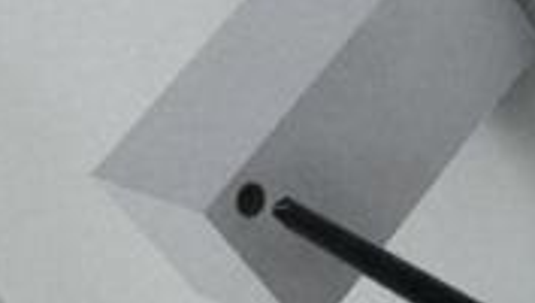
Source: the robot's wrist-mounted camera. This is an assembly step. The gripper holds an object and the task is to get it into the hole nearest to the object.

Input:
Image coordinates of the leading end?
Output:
(275, 205)

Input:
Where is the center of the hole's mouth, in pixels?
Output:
(250, 200)

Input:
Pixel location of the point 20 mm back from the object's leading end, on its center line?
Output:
(337, 240)

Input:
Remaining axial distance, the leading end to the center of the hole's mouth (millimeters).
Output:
10.3 mm

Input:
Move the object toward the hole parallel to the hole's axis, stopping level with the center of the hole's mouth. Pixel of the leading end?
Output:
(236, 192)

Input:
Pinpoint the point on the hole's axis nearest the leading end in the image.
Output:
(290, 212)

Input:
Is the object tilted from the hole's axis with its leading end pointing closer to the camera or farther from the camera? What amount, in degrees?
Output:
9° farther

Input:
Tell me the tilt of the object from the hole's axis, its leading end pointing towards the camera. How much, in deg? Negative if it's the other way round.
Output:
-9

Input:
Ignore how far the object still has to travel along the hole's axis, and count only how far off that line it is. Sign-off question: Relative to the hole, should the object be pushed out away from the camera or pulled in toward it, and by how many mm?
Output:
Out away from the camera, 3.2 mm

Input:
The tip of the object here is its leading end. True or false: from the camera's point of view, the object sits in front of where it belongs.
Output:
True

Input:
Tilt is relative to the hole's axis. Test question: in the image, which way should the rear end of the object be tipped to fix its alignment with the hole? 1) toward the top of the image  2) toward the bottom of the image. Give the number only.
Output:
1

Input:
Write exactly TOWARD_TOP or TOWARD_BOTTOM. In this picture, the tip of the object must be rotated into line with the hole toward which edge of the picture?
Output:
TOWARD_BOTTOM
